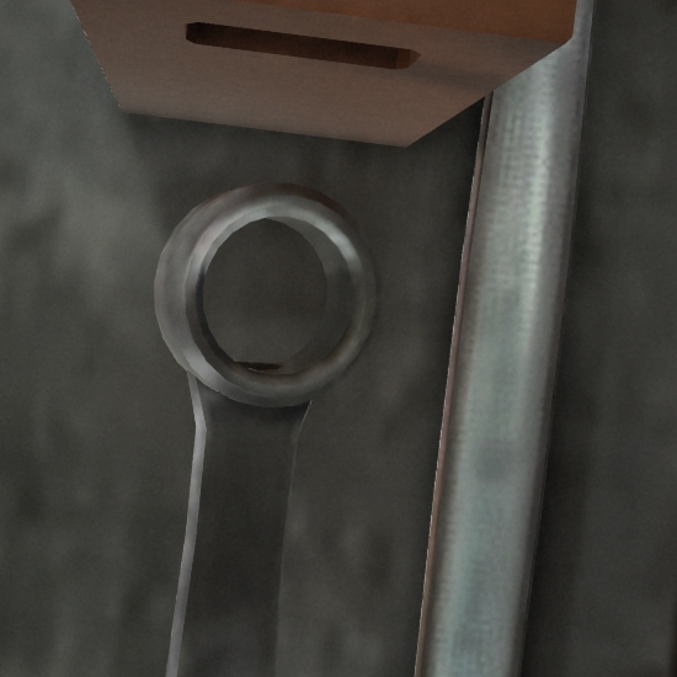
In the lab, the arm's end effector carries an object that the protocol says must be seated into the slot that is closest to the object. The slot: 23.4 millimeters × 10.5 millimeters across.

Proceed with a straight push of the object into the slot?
No. Turn the object 15 degrees anticlockwise, as seen from its tail end. Then slide it straight in.
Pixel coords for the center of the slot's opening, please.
[300, 46]
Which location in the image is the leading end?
[279, 184]
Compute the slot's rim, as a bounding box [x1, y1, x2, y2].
[184, 20, 424, 70]
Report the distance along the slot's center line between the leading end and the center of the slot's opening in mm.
14 mm
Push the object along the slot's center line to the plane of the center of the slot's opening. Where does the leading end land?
[296, 46]
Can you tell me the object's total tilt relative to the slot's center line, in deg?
1 degree
